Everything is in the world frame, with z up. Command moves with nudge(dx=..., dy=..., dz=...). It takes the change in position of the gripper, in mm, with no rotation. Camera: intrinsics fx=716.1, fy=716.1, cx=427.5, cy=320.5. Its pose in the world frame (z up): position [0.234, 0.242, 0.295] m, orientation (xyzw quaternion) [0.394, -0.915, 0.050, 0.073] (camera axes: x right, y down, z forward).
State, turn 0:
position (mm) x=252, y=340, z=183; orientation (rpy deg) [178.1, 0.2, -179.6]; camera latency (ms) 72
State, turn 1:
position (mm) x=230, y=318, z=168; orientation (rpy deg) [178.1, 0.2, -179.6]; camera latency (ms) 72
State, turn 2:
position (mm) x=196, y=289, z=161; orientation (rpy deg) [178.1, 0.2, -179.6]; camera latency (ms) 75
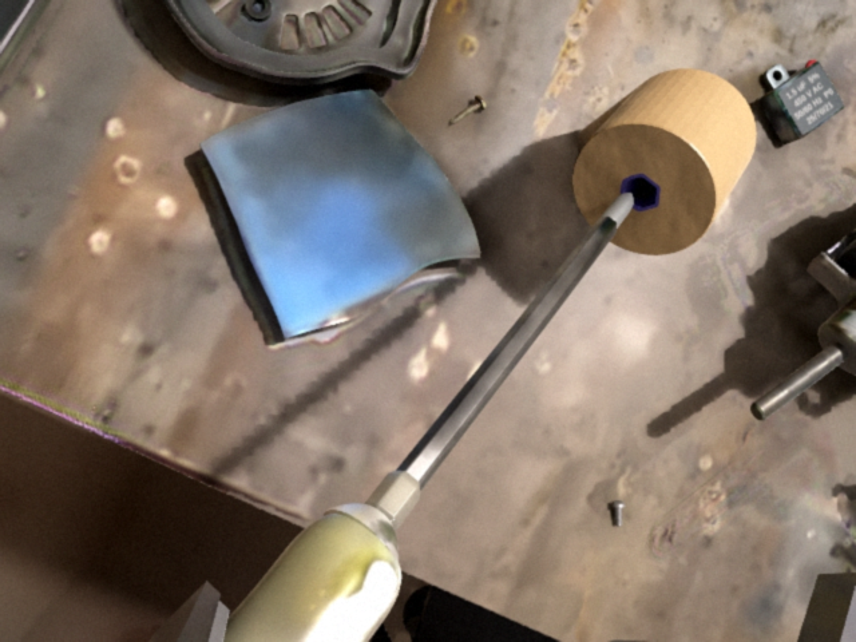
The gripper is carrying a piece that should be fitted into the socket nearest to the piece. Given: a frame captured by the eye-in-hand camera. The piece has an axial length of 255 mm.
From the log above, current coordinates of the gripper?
x=196, y=289, z=161
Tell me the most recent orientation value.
[178.1, 0.2, -179.6]
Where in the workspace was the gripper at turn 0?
x=252, y=340, z=183
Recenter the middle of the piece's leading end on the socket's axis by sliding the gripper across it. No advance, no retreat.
nudge(dx=-1, dy=-1, dz=3)
